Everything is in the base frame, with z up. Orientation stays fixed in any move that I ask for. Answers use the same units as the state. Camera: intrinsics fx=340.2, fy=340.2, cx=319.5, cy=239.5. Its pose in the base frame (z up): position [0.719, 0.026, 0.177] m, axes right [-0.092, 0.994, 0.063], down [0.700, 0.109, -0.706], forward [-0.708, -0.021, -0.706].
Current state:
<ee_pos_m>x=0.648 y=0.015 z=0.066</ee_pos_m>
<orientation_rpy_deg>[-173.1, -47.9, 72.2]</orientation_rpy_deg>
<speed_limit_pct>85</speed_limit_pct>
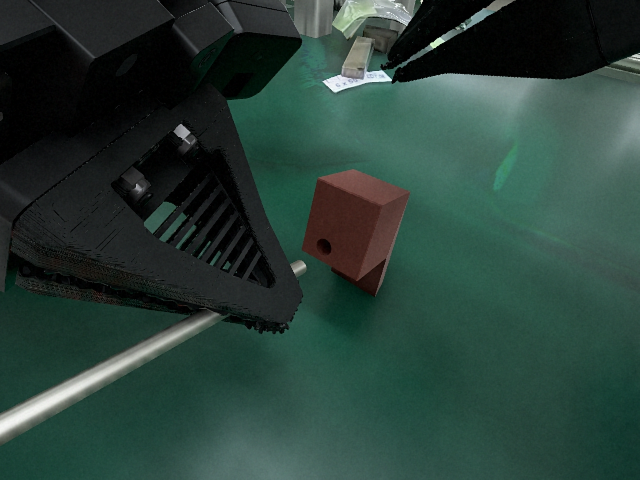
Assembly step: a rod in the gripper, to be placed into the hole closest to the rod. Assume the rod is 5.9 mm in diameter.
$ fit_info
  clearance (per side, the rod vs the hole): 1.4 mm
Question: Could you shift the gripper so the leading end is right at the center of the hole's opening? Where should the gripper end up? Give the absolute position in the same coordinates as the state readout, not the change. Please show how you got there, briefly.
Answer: Now at x=0.648 y=0.015 z=0.066
Move by x=-0.025 y=0.008 z=-0.014
x: 0.648 - 0.025 = 0.623
y: 0.015 + 0.008 = 0.023
z: 0.066 - 0.014 = 0.052
Final answer: x=0.623 y=0.023 z=0.052
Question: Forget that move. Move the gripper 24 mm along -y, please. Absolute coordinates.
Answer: x=0.648 y=-0.009 z=0.066
